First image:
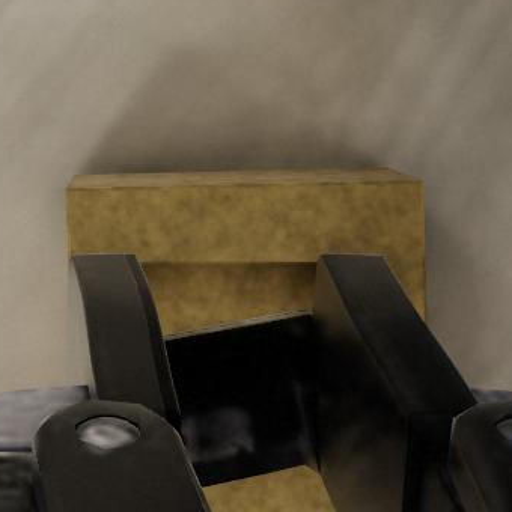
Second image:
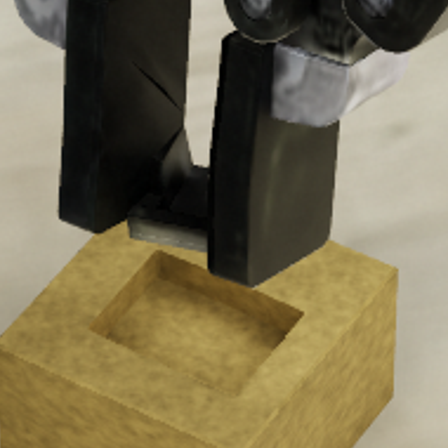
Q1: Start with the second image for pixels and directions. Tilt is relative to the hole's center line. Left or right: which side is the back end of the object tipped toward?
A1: Left
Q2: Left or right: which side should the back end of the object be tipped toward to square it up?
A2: Right
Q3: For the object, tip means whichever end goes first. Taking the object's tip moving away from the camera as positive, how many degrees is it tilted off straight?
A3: -3°
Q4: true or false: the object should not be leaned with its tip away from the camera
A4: false
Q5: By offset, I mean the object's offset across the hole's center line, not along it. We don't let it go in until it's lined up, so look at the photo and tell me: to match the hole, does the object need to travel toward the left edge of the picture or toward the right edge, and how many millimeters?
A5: Toward the left edge, 4 mm
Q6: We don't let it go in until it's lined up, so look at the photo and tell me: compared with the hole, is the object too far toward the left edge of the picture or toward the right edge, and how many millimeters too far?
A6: Toward the right edge, 4 mm
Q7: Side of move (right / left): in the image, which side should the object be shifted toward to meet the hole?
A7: Left
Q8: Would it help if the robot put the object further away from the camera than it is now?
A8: No
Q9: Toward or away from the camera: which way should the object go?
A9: Toward the camera
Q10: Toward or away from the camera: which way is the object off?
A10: Away from the camera
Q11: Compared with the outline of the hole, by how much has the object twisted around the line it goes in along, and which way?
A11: Anticlockwise, 10°.
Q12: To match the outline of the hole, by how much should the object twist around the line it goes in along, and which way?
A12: Clockwise, 10°.
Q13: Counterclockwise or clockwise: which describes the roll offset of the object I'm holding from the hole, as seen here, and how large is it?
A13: Counterclockwise, 10°.
